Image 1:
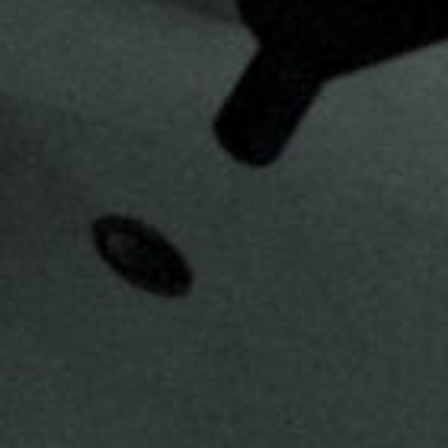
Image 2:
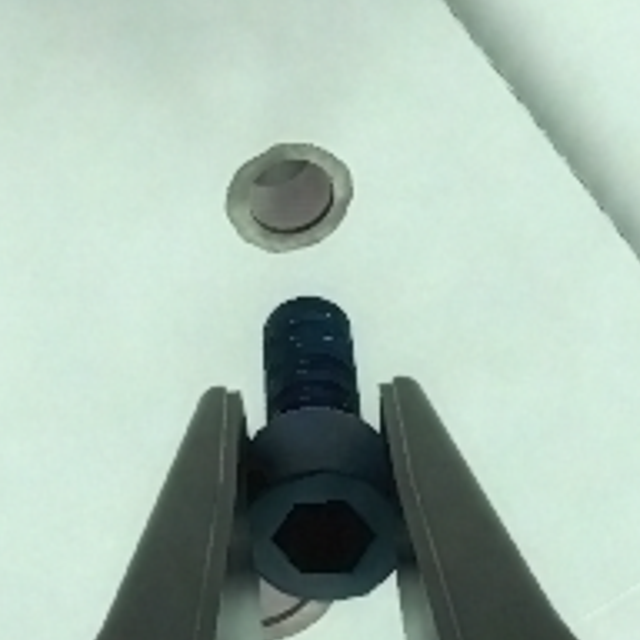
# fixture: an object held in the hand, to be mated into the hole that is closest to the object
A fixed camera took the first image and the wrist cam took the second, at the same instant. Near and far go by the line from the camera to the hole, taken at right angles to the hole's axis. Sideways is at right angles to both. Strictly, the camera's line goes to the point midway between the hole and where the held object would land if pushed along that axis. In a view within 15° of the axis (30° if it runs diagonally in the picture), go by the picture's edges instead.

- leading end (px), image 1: (244, 141)
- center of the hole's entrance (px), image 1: (141, 254)
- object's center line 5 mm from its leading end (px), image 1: (264, 109)
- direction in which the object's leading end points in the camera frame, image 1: [-0.39, 0.69, 0.61]
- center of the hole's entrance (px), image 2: (291, 197)
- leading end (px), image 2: (306, 331)
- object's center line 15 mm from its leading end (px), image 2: (314, 431)
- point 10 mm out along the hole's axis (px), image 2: (313, 249)
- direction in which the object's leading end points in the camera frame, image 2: [0.10, -0.37, 0.93]
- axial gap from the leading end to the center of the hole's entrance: 20 mm
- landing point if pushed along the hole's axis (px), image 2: (263, 217)
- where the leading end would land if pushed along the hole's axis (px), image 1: (150, 275)

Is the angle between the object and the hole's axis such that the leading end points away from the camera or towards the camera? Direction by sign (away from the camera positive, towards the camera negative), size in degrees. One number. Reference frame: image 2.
5.5

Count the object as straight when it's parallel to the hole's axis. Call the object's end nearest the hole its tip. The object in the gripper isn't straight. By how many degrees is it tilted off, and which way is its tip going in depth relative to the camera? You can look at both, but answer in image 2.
5.5°, tip away from the camera

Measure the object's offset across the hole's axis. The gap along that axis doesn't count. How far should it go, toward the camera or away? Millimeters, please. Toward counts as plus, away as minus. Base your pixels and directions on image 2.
+1 mm

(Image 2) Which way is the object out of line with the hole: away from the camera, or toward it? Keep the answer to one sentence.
It is out of line away from the camera.

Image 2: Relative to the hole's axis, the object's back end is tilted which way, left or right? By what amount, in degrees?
8.8 degrees left

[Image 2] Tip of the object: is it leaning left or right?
Right.

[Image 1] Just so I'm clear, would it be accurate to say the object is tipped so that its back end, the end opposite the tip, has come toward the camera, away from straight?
Yes

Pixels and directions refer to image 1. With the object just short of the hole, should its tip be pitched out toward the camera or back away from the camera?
Out toward the camera
